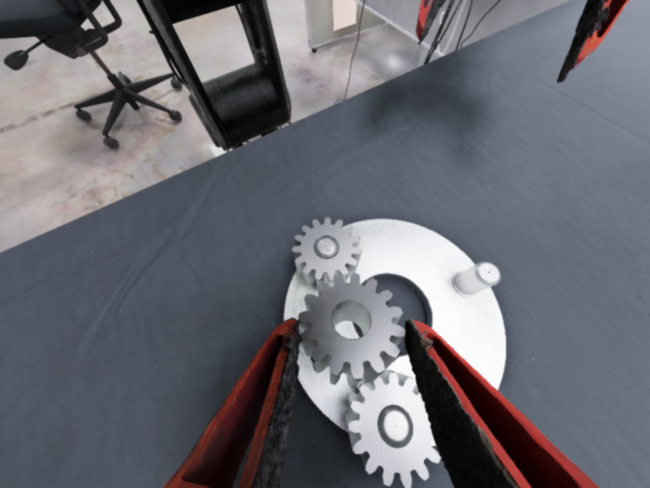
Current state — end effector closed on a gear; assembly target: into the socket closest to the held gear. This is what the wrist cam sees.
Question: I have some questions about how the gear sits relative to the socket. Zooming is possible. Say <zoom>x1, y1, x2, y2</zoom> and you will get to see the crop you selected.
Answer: <zoom>200, 208, 480, 488</zoom>
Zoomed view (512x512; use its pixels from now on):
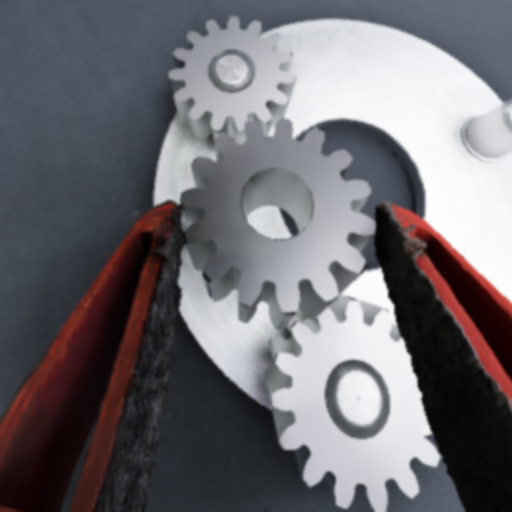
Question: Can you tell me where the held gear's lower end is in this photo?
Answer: [270, 235]
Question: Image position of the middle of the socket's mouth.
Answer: [350, 189]
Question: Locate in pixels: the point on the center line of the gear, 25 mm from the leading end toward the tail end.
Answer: [277, 202]
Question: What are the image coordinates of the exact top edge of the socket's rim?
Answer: [342, 118]
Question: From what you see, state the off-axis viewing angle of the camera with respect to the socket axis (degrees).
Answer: 16°
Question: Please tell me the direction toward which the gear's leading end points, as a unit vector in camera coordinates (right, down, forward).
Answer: [0.02, 0.60, 0.80]
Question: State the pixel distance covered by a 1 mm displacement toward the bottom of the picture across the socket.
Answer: 3.0
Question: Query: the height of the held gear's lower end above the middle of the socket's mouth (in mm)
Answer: 32.1 mm
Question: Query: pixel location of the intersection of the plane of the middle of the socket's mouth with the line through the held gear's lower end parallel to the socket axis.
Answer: [264, 240]
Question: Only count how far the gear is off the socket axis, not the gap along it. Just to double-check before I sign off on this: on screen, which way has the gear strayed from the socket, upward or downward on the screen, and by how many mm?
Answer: Downward, 16.3 mm
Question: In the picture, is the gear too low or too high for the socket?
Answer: It's too low in the picture.
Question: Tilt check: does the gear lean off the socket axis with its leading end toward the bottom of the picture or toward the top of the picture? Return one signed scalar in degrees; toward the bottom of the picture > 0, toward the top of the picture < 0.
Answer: +13
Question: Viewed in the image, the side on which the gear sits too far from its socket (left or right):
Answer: Left
